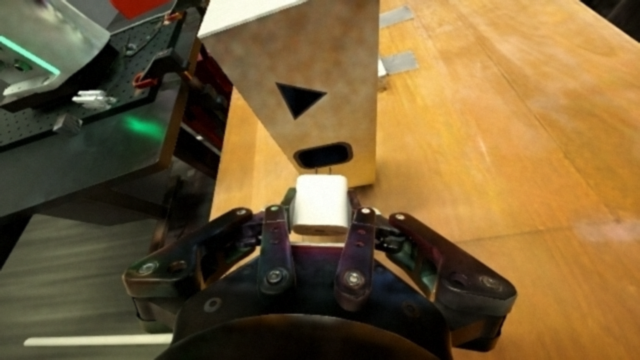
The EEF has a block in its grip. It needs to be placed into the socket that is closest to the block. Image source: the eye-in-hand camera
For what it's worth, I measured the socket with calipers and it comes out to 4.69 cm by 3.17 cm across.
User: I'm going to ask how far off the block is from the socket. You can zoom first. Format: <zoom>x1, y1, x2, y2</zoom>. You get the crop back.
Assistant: <zoom>270, 130, 410, 270</zoom>
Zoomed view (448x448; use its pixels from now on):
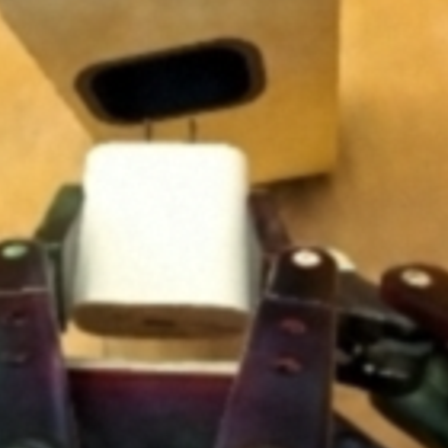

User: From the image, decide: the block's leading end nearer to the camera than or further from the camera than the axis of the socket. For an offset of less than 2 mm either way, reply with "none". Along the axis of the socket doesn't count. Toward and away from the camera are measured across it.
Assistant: nearer
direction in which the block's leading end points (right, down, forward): [0.05, -0.85, 0.53]

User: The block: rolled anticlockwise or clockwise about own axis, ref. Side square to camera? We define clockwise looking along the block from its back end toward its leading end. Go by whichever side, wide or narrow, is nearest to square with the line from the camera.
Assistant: anticlockwise
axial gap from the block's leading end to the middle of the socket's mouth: 16 mm
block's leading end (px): (170, 122)
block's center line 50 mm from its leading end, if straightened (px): (185, 298)
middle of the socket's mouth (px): (171, 86)
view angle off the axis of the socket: 57.0 deg

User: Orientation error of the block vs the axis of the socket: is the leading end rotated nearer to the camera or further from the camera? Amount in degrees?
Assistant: further, 6.1 deg

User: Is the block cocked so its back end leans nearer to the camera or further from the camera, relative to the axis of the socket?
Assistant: nearer

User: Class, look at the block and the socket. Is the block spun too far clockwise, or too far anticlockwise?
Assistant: clockwise
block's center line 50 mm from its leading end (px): (161, 292)

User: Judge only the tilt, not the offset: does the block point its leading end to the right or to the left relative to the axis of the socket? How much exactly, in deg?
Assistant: right, 6.5 deg
